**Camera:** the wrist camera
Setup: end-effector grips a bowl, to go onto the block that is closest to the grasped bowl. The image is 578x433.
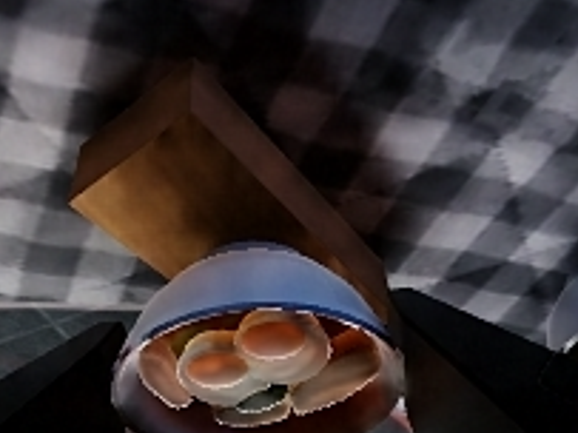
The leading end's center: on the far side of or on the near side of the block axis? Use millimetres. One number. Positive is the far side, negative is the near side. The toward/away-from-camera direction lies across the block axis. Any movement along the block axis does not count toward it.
-2.9

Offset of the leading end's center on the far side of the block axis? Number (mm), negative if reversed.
-2.9
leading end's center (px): (250, 284)
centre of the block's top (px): (249, 267)
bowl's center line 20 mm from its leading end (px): (257, 395)
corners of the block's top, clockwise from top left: (54, 197), (191, 111), (407, 324), (288, 372)
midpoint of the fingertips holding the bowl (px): (266, 322)
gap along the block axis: 6.0 mm
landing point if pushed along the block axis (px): (249, 256)
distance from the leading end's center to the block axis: 2.9 mm
